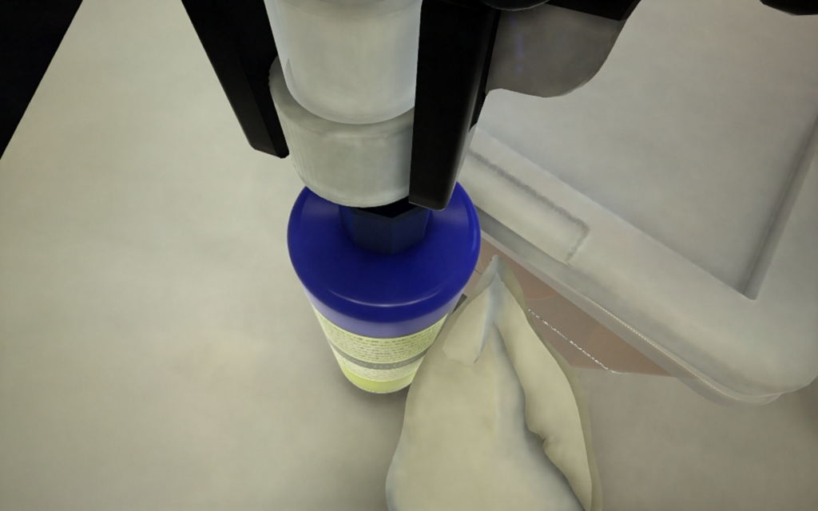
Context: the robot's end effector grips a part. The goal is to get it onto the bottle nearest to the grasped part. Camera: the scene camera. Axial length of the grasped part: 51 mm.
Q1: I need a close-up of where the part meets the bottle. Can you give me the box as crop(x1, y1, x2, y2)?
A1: crop(140, 0, 500, 360)
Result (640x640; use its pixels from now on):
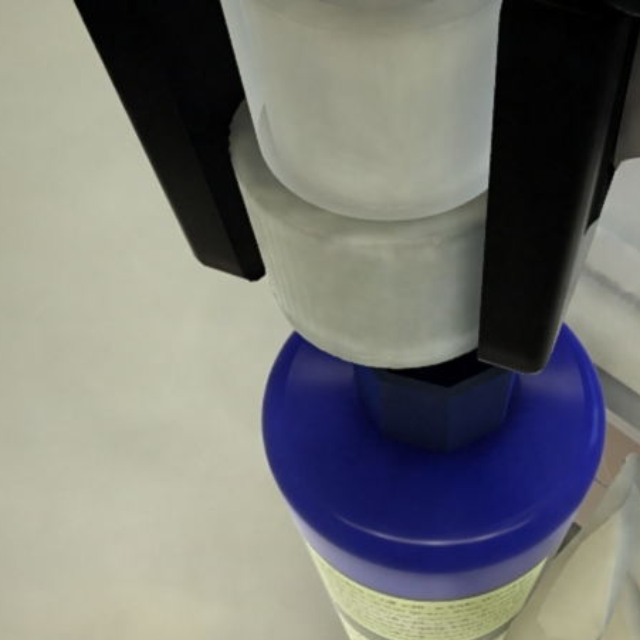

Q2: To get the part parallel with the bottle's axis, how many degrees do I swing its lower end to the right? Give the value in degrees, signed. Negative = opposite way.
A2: -1

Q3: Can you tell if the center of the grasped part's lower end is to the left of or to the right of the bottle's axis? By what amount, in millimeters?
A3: Left, 4.4 mm

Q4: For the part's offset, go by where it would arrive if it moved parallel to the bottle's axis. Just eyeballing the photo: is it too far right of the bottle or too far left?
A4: It's too far left.

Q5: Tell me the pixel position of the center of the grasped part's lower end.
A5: x=399, y=261

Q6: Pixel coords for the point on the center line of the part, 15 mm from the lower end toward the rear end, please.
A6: x=390, y=145

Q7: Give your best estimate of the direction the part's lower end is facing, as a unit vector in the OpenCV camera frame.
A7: [-0.05, 0.44, 0.90]

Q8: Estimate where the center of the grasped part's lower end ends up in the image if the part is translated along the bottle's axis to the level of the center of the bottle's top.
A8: x=402, y=319

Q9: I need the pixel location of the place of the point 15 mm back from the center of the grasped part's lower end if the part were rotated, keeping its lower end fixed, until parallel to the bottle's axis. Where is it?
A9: x=393, y=146
